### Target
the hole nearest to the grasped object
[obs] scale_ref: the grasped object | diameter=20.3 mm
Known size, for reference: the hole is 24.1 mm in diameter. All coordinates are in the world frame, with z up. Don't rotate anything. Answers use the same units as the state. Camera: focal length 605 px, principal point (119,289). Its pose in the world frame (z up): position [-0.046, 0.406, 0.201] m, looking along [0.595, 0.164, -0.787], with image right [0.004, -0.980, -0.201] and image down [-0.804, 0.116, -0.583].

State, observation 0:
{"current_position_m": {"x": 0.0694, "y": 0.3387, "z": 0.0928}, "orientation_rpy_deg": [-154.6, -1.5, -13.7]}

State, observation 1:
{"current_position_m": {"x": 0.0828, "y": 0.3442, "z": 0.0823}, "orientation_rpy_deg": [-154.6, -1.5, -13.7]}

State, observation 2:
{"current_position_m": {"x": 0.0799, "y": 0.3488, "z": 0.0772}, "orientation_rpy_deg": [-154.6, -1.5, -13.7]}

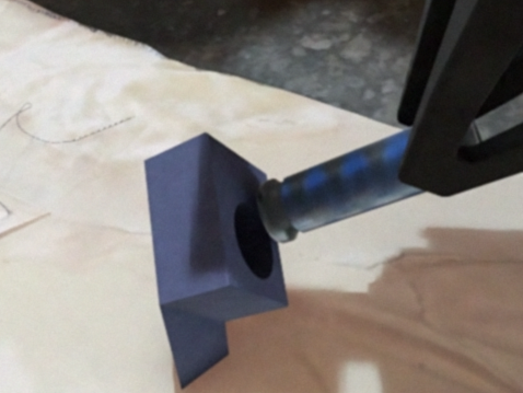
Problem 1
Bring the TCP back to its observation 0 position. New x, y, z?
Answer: {"x": 0.0694, "y": 0.3387, "z": 0.0928}
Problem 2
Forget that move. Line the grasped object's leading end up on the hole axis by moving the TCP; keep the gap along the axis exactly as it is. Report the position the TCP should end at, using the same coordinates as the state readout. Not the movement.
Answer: {"x": 0.0671, "y": 0.3532, "z": 0.0813}
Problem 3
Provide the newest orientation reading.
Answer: [-154.6, -1.5, -13.7]
